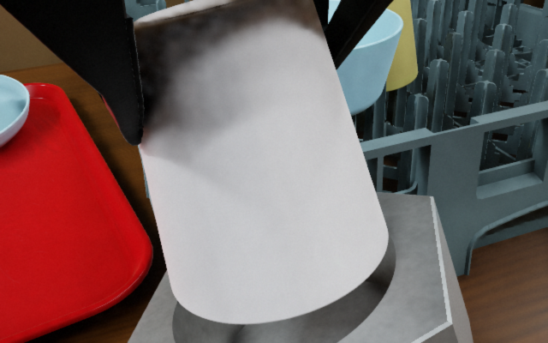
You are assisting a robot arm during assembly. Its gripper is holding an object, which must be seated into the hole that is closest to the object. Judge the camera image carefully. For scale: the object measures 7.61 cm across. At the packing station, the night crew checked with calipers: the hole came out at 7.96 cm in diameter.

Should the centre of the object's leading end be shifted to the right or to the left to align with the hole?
Left
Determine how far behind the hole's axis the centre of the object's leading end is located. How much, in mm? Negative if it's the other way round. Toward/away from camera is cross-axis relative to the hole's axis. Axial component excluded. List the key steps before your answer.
Leading end at (277, 250), hole at (279, 278)
Gap along the axis ≈ 6.2 mm
Pushed straight in, it lands at (284, 263)
Its miss has a component of 11.1 px away from the viewer
Scale that way ≈ 1.64 px/mm
Offset = 11.1 / 1.64 = 6.8 mm
Answer: 6.8
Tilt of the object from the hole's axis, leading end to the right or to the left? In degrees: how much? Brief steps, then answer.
Leading end at (277, 250)
50 mm back along its center line: (241, 115)
If it were straight, that would be at (219, 123)
The difference has a component of 22.7 px to the right
At about 3.23 px/mm, that's 22.7 / 3.23 = 7.0 mm
Its back end leans asin(7.0 / 50) = 8° that way, so its leading end points to the left
Answer: 8° left
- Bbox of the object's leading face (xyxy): [171, 196, 388, 326]
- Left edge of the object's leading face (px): (171, 285)
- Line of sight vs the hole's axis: 56°
